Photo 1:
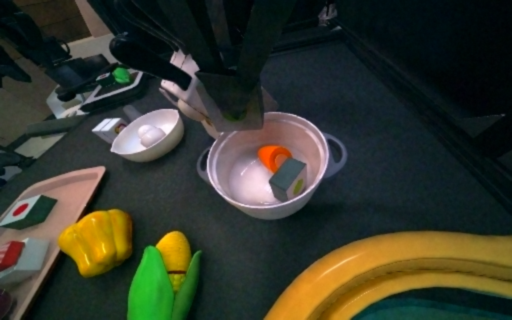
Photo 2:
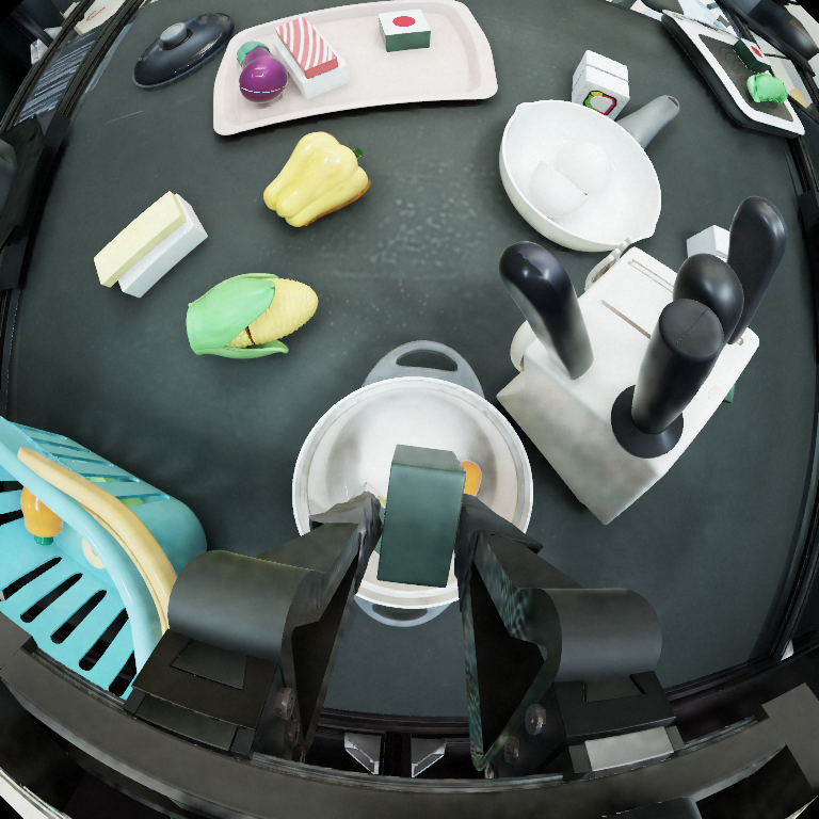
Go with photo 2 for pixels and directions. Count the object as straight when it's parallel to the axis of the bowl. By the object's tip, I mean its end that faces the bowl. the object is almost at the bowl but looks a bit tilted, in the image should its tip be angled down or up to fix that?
its tip should be angled down.

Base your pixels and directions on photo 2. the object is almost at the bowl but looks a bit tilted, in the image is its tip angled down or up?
its tip is angled up.

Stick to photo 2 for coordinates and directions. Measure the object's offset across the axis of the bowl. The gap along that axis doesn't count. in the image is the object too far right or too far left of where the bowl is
too far right

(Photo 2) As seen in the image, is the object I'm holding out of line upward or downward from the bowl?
upward
